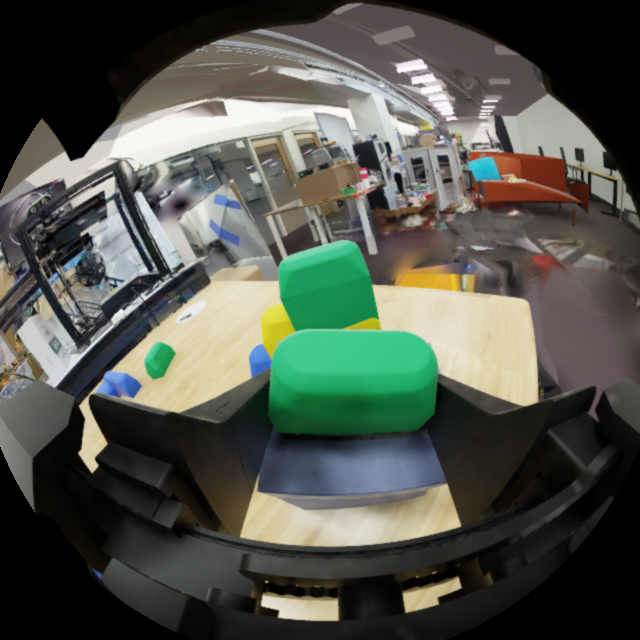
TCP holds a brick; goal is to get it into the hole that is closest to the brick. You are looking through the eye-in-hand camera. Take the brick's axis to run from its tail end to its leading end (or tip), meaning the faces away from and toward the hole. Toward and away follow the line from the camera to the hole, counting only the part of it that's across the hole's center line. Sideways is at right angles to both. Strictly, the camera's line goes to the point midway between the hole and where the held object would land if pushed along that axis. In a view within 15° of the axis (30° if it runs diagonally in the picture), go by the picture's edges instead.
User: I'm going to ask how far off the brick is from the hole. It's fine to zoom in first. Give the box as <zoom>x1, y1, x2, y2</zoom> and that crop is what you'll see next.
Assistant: <zoom>150, 190, 500, 540</zoom>
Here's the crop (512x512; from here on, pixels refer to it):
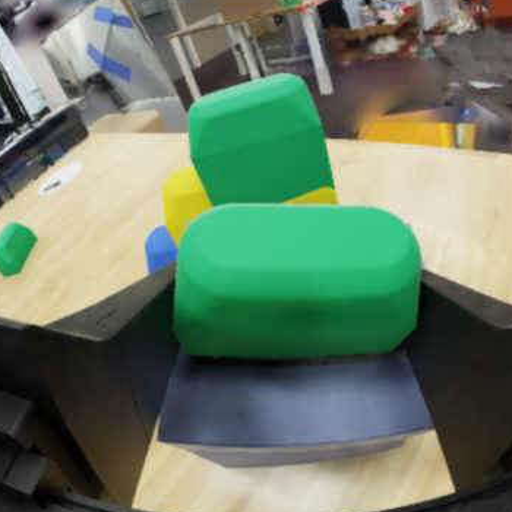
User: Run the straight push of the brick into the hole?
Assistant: Not yet. Shift the brick 7 mm to the right and 4 mm away from the viewer. Then slide it straight in.
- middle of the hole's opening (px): (313, 311)
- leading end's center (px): (290, 310)
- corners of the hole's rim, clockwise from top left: (217, 269), (393, 267), (413, 349), (211, 357)
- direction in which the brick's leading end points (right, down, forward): [0.01, 0.70, 0.72]
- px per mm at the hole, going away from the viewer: 2.7
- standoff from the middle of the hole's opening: 4 mm
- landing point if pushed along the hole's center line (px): (289, 315)
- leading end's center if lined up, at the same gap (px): (315, 307)
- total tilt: 1°
